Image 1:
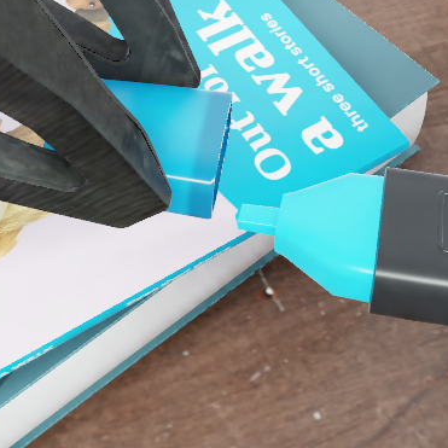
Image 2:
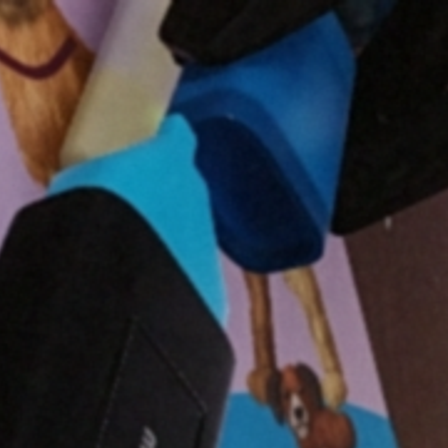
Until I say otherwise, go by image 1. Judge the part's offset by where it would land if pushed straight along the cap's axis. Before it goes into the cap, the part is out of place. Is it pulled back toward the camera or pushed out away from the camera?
Pulled back
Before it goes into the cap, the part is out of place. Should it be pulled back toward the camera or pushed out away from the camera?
Pushed out
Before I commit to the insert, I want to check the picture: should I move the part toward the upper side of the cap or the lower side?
Move it toward the upper side in the picture.
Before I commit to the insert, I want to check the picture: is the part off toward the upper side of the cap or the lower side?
It's off toward the lower side in the picture.
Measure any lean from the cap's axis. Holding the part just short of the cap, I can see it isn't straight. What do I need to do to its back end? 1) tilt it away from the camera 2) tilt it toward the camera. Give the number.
1
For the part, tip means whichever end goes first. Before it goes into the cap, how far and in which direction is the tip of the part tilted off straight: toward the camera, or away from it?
6° away from the camera
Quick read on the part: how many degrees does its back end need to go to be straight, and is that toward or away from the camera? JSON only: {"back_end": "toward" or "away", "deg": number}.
{"back_end": "away", "deg": 6}
